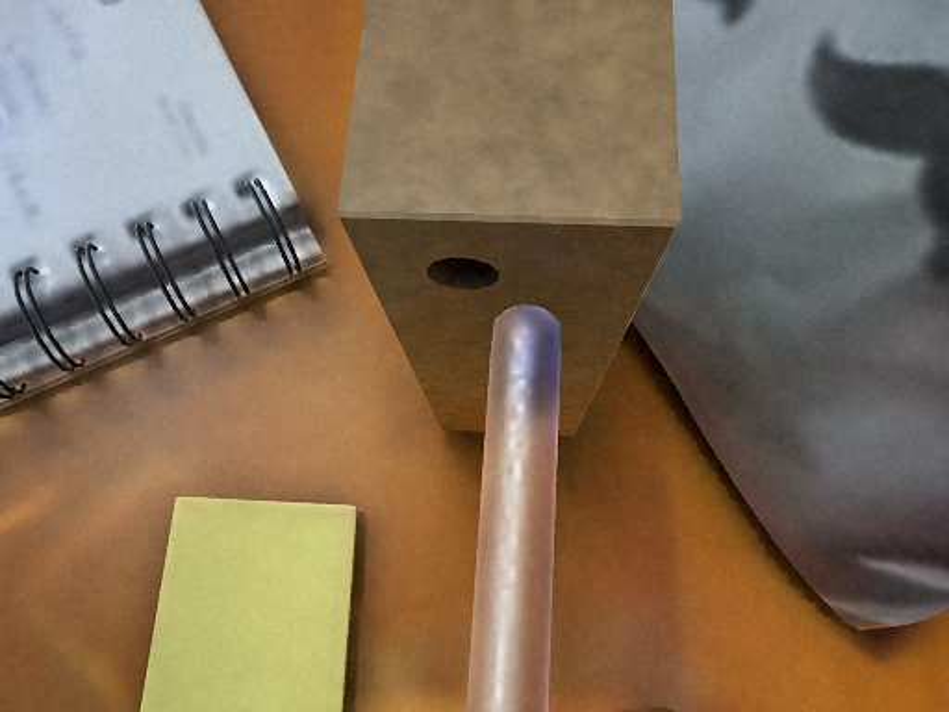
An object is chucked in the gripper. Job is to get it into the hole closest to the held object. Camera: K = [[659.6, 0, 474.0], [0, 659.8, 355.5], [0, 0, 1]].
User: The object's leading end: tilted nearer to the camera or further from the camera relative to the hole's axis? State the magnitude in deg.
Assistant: 1° nearer
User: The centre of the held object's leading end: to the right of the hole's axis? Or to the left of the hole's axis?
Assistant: right
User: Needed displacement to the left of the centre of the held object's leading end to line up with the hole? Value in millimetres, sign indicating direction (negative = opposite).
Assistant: 7.1
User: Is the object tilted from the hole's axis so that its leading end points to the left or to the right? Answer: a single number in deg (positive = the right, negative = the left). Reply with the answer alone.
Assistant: 1
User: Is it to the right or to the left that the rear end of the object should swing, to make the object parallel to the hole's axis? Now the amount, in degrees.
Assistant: 1° right
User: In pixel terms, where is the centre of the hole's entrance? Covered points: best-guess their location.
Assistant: (462, 274)
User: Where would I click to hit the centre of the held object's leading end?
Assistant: (527, 312)
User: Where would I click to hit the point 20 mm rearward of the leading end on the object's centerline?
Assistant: (517, 505)
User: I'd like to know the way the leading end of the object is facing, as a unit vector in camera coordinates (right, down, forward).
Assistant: [0.07, -0.95, 0.29]
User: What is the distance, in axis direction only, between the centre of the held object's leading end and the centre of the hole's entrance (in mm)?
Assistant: 4.1
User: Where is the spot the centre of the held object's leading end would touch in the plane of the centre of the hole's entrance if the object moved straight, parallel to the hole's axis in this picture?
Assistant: (529, 276)
